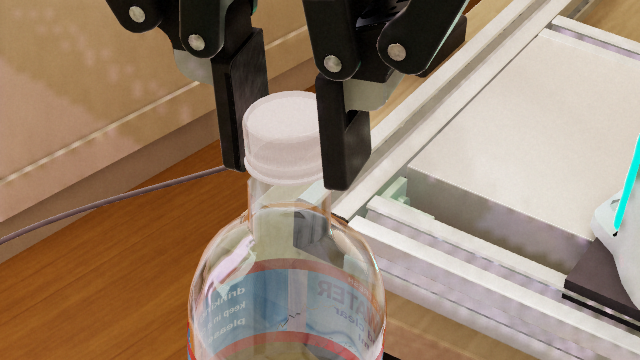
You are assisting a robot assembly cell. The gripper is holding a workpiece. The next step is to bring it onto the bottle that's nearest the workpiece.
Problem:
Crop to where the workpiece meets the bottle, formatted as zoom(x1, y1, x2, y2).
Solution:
zoom(190, 50, 370, 230)
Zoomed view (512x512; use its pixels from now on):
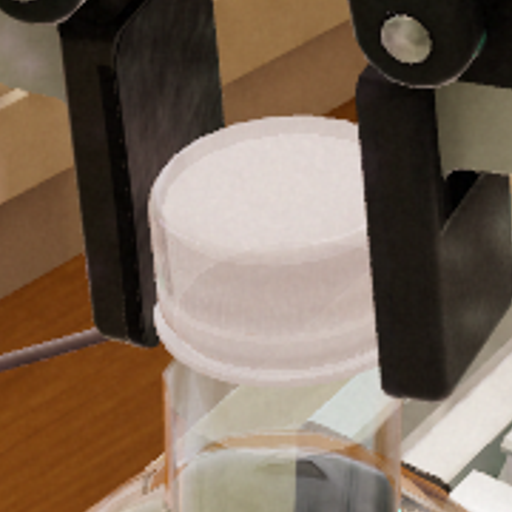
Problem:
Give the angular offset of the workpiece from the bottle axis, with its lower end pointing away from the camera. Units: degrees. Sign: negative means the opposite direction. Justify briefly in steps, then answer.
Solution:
If it were straight, the workpiece would be seen about 52° from end-on
It's seen about 56° from end-on
Its back end leans 56 - 52 = 4° farther from the camera, so its lower end points closer to the camera
=> -4
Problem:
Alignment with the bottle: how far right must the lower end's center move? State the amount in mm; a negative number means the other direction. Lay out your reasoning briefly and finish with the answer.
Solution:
Lower end at [294, 306], bottle at [284, 380]
Gap along the axis ≈ 8.6 mm
Pushed straight on, it lands at [293, 372]
Its miss has a component of 7.8 px right
Scale that way ≈ 9.77 px/mm
Offset = 7.8 / 9.77 = 0.8 mm
=> -0.8
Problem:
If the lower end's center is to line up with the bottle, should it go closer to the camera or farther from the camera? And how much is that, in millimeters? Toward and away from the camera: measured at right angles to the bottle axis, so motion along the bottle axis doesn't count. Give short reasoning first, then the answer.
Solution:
Lower end at [294, 306], bottle at [284, 380]
Gap along the axis ≈ 8.6 mm
Pushed straight on, it lands at [293, 372]
Its miss has a component of 8.1 px farther from the camera
Scale that way ≈ 6.11 px/mm
Offset = 8.1 / 6.11 = 1.3 mm
=> Closer, 1.3 mm
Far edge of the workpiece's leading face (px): [297, 229]
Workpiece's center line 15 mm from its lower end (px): [281, 181]
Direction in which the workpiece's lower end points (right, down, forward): [0.07, 0.81, 0.58]
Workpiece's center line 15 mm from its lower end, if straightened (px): [297, 185]
